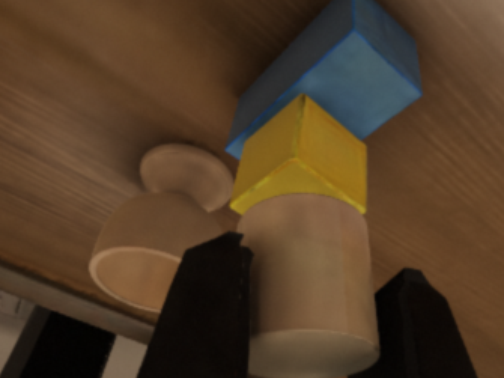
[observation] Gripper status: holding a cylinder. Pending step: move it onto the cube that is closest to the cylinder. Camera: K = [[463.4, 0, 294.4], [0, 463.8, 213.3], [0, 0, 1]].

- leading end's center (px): (302, 231)
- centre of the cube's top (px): (296, 209)
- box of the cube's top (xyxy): [226, 156, 369, 252]
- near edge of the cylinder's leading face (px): (307, 191)
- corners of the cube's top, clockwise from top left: (226, 207), (293, 156), (369, 212), (299, 252)
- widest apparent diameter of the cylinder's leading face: 129 px
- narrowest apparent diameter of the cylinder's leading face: 71 px
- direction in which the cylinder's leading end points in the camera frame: [0.00, -0.82, 0.58]
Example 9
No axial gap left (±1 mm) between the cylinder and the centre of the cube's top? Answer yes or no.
no
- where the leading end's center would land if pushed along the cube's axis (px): (308, 168)
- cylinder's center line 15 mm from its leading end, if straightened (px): (296, 286)
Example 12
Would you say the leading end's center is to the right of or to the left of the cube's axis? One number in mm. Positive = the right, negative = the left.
2.0
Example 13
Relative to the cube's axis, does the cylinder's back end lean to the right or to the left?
right
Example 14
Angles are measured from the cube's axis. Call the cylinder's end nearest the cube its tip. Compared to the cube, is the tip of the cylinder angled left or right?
Left.
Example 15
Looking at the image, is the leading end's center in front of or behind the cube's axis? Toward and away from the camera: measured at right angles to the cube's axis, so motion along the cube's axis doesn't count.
in front
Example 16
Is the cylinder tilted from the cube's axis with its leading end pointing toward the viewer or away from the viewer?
toward
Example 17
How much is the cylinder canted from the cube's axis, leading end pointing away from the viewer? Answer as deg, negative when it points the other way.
-5
